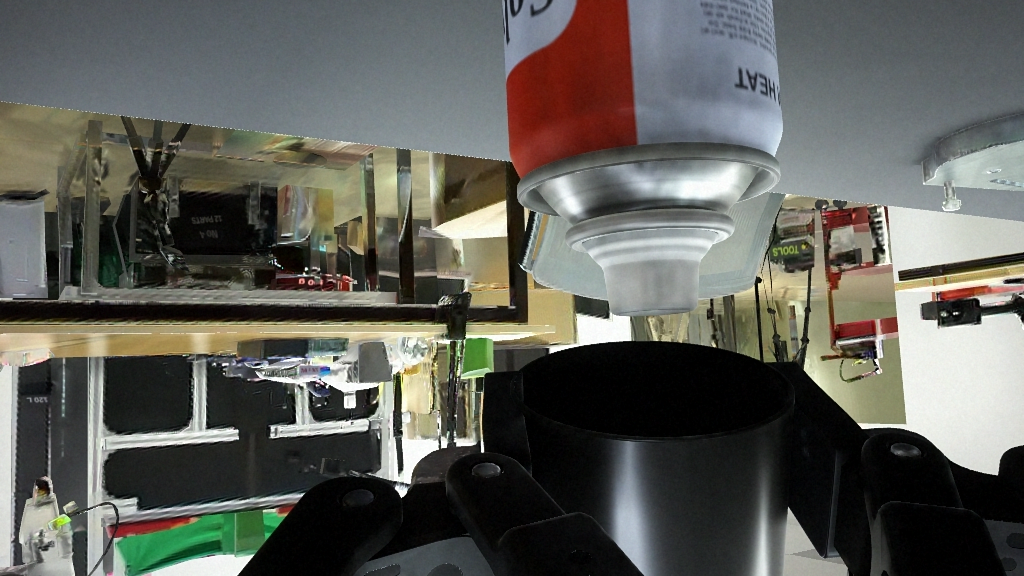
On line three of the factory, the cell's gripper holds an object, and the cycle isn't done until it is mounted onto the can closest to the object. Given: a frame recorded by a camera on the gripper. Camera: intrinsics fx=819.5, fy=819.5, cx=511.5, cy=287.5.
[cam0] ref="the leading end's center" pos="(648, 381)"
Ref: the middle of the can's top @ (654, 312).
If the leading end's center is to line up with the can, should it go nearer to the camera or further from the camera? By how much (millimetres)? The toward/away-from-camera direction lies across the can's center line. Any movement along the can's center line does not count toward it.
Can't tell exactly from this view: probably between 2 mm nearer and 9 mm further. I'd look again from closer, or from another side.

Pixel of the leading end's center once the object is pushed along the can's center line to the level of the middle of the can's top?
(644, 313)

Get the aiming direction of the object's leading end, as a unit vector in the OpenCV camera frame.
[-0.03, -0.97, -0.23]

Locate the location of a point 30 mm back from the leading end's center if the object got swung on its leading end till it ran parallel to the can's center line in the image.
(659, 544)

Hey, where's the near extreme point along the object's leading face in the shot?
(647, 438)

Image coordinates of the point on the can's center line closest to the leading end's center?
(658, 381)

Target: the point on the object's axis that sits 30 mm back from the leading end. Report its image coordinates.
(647, 524)

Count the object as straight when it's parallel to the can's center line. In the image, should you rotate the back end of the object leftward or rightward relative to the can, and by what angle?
Rightward, 3.8°

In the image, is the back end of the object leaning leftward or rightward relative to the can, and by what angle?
Leftward, 3.8°

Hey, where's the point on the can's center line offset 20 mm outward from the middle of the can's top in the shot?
(661, 418)

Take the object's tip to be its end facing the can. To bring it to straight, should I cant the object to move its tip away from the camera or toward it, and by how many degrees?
Tip away from the camera, 19.7°

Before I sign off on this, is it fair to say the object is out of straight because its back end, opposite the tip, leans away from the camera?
Yes
